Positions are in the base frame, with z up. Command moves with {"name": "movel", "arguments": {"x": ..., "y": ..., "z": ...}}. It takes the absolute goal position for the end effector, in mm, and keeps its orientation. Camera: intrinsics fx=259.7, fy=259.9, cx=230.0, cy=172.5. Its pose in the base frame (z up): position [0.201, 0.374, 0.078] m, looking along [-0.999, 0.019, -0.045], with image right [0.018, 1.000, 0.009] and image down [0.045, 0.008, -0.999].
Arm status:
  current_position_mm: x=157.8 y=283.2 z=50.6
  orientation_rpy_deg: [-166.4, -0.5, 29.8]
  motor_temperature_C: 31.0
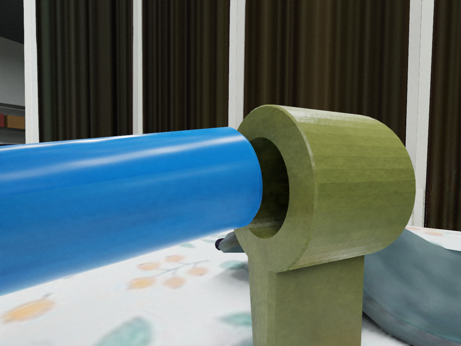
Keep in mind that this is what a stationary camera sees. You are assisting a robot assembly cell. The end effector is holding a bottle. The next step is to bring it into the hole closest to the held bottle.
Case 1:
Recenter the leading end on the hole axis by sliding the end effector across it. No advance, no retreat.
{"name": "movel", "arguments": {"x": 160.2, "y": 284.3, "z": 46.5}}
